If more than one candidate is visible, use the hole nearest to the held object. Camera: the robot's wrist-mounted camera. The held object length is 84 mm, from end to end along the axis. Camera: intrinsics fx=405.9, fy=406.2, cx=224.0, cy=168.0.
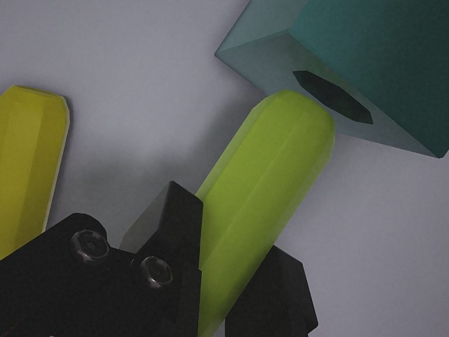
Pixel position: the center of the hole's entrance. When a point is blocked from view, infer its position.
(332, 97)
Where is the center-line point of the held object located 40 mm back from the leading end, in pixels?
(206, 260)
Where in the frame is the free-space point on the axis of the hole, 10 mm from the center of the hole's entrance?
(305, 135)
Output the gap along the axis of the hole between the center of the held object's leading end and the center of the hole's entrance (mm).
4.6 mm
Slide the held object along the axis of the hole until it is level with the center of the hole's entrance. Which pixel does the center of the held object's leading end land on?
(320, 89)
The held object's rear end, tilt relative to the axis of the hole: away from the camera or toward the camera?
toward
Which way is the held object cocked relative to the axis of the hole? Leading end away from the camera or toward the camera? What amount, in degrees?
away, 4.4 degrees
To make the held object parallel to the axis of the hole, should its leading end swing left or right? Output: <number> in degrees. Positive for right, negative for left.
1.3
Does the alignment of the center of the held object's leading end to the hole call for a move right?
yes
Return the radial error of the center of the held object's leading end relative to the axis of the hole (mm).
3.2 mm
